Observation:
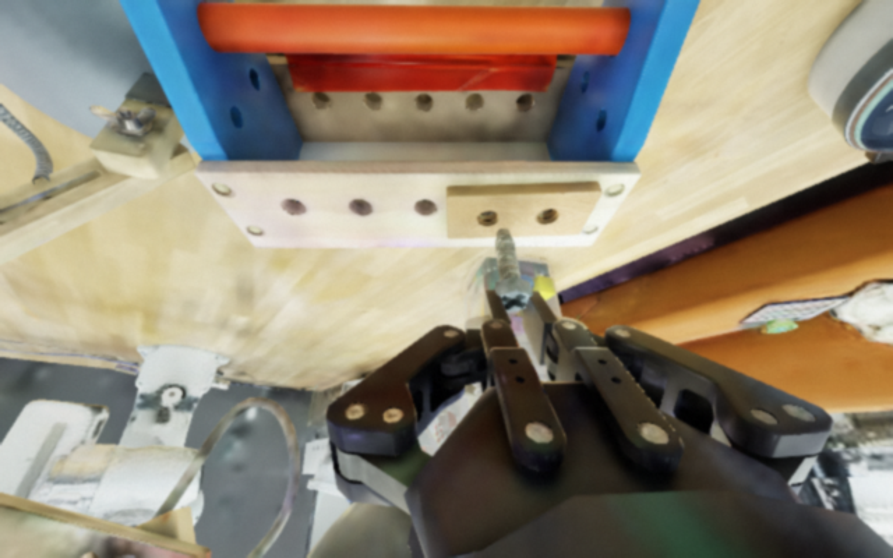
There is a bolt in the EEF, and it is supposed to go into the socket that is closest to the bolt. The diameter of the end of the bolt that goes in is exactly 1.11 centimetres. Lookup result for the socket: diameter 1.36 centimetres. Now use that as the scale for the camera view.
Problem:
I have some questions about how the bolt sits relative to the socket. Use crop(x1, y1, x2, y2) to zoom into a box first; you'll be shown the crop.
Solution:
crop(430, 170, 570, 310)
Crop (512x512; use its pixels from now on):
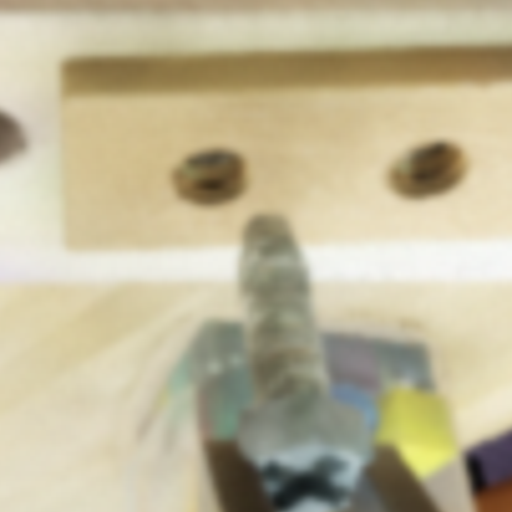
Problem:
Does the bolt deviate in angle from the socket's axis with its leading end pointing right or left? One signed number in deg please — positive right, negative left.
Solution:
0
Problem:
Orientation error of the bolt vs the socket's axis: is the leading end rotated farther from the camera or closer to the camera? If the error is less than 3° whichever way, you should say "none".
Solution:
farther
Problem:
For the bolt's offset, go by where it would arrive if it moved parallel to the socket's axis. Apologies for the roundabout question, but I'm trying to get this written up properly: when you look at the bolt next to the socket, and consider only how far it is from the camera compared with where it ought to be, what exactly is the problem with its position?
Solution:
It's too far from the camera
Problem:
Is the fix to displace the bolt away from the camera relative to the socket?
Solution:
No
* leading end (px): (266, 229)
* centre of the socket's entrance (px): (212, 179)
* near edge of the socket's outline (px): (208, 152)
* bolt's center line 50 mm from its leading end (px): (302, 479)
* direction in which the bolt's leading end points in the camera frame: [0.01, -0.79, 0.61]
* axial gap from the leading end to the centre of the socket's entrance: 8.3 mm
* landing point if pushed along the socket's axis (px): (261, 189)
